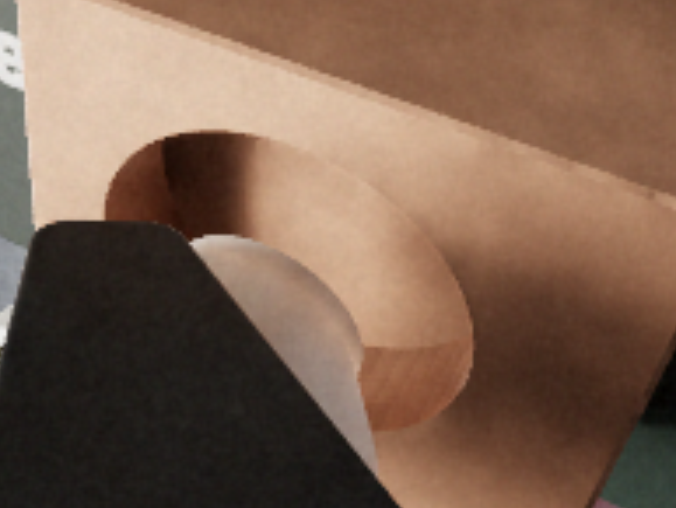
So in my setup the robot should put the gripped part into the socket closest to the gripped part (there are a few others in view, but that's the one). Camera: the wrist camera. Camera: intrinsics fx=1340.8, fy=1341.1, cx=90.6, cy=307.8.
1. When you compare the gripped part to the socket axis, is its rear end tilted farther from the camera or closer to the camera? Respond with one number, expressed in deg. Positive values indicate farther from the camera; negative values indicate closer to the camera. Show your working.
If it were straight, the gripped part would be seen about 54° from end-on
It's seen about 55° from end-on
Its rear end leans 55 - 54 = 1° farther from the camera, so its leading end points closer to the camera
Answer: 1
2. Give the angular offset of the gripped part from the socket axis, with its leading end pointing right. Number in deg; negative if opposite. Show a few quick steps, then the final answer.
Leading end at [263, 318]
10 mm back along its center line: [210, 393]
If it were straight, that would be at [214, 394]
The difference has a component of 3.6 px left
At about 11.3 px/mm, that's 3.6 / 11.3 = 0.3 mm
Its rear end leans asin(0.3 / 10) = 2° that way, so its leading end points right
Answer: 2
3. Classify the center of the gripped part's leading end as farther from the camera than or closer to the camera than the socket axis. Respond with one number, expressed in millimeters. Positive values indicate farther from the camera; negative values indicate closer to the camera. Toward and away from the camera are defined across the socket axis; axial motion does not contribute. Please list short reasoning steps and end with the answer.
Leading end at [263, 318], socket at [277, 292]
Gap along the axis ≈ 4.8 mm
Pushed straight in, it lands at [285, 283]
Its miss has a component of 12.4 px closer to the camera
Scale that way ≈ 6.42 px/mm
Offset = 12.4 / 6.42 = 1.9 mm
Answer: -1.9
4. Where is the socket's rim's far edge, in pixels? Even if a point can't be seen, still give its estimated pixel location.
[218, 384]
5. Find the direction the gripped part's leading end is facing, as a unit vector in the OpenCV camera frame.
[0.54, -0.67, 0.51]
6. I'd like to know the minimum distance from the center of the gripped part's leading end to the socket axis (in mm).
1.9
